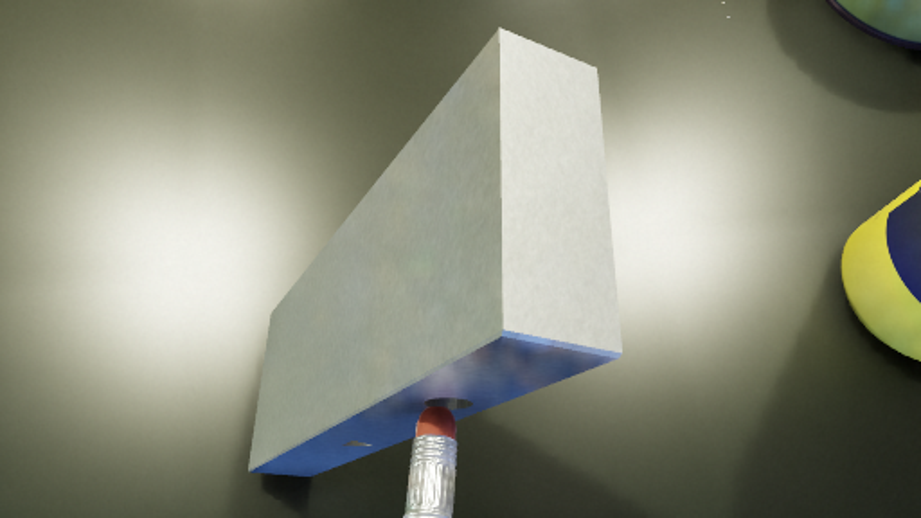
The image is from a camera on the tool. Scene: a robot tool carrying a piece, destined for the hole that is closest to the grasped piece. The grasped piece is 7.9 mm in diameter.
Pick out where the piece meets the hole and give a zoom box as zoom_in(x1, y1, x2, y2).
zoom_in(350, 338, 530, 518)
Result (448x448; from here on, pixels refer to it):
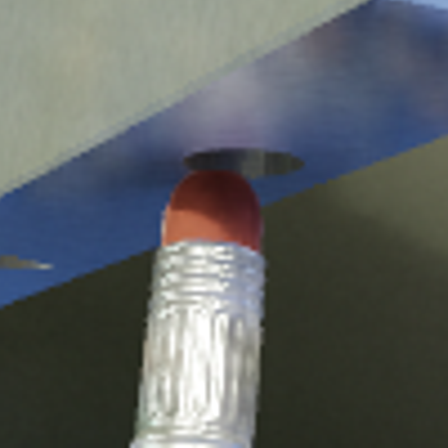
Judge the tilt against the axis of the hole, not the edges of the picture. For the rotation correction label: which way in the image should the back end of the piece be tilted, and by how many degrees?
Right, 3°
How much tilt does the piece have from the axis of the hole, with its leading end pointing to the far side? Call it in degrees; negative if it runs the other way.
11
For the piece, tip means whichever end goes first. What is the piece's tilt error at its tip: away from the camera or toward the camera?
The tip is off by 11° away from the camera.
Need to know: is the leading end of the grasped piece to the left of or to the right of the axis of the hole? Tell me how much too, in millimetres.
1.8 mm left
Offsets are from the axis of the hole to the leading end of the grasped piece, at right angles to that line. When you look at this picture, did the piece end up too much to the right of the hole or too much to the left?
left
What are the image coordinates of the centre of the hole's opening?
(243, 163)
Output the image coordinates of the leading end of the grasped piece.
(217, 175)
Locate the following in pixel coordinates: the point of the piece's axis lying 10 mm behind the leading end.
(205, 317)
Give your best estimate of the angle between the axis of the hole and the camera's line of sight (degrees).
77
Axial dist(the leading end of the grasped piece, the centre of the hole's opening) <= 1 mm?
yes
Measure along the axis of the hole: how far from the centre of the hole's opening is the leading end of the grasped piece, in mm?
0.7 mm
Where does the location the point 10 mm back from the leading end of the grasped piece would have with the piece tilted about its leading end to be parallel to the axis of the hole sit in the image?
(213, 325)
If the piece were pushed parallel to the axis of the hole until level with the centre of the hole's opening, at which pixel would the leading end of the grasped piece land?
(217, 164)
